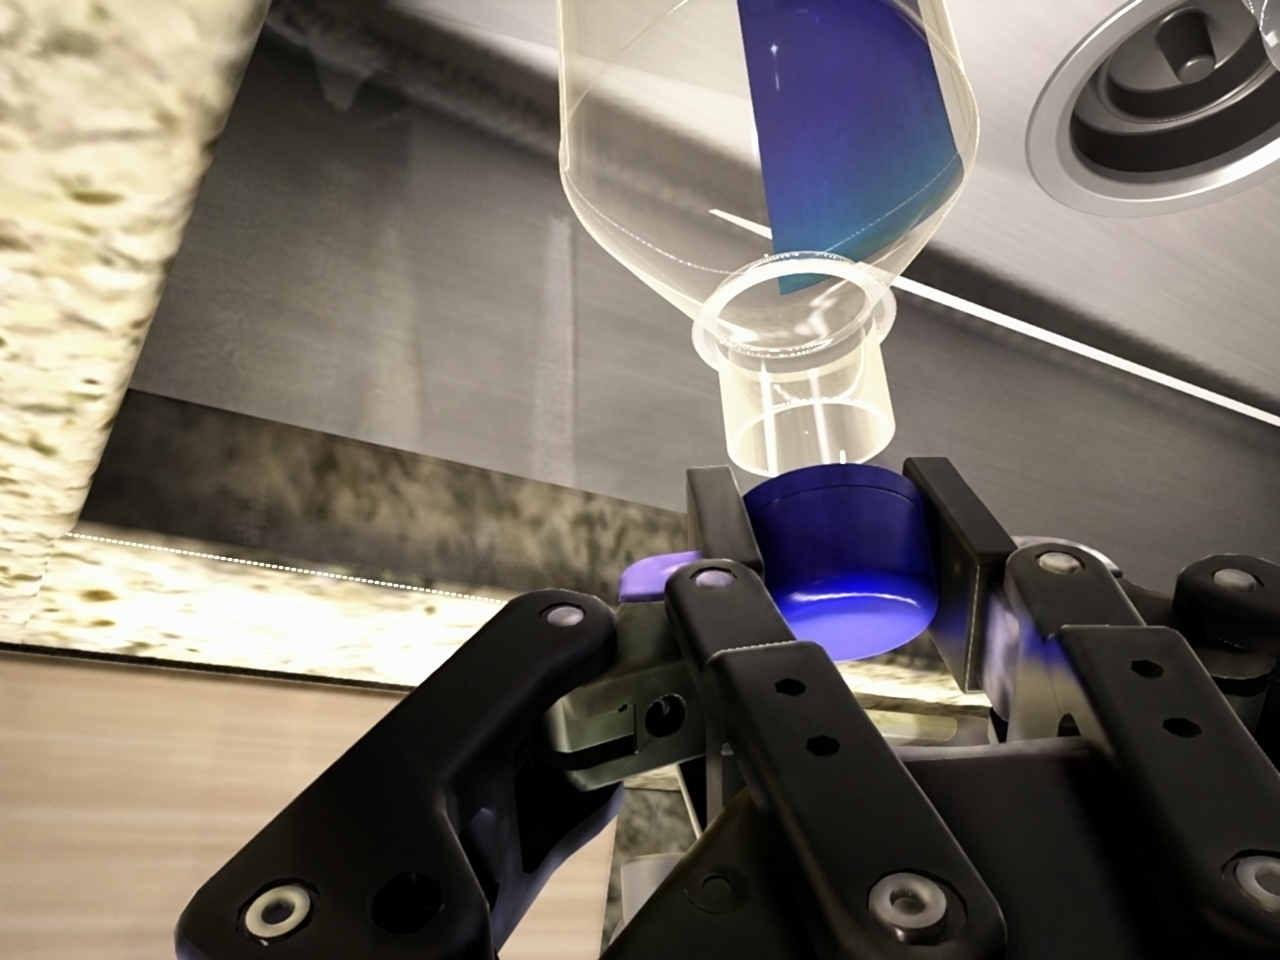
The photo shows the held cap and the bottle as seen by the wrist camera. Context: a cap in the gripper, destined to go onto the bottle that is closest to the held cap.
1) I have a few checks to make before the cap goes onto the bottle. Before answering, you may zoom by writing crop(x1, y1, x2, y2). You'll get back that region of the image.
crop(620, 280, 1040, 700)
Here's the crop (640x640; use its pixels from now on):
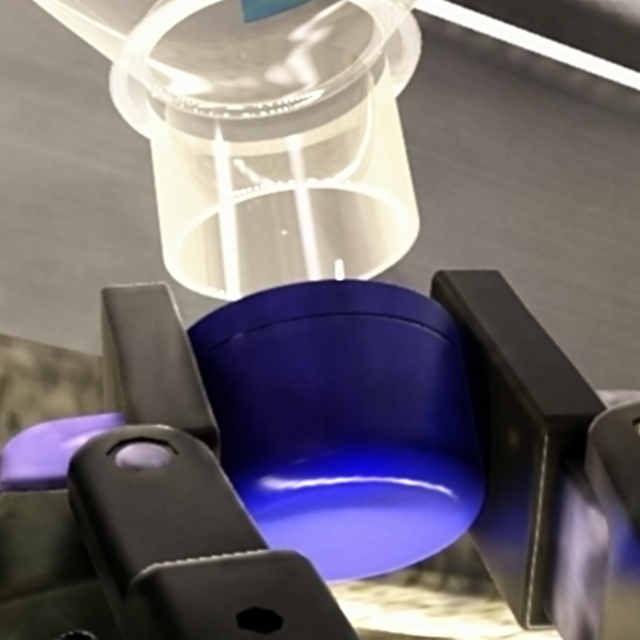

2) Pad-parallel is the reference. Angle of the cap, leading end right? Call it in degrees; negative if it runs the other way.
0

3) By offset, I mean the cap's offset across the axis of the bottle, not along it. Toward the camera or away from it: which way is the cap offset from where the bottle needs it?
Away

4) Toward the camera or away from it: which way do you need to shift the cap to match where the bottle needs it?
Toward

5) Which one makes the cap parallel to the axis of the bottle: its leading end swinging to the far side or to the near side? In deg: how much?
Near side, 6°

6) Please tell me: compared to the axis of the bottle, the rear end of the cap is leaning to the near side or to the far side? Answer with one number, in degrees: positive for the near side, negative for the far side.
+6

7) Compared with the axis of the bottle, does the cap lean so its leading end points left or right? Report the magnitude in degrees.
Left, 1°
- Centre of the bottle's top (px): (290, 243)
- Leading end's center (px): (309, 357)
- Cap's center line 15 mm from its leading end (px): (331, 489)
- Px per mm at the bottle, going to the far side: 4.7
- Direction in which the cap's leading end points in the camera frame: [-0.05, -0.84, 0.54]

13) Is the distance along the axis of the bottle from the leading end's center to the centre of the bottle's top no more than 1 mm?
No
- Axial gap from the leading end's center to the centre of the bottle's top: 7.9 mm
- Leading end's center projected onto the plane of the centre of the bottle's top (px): (298, 289)
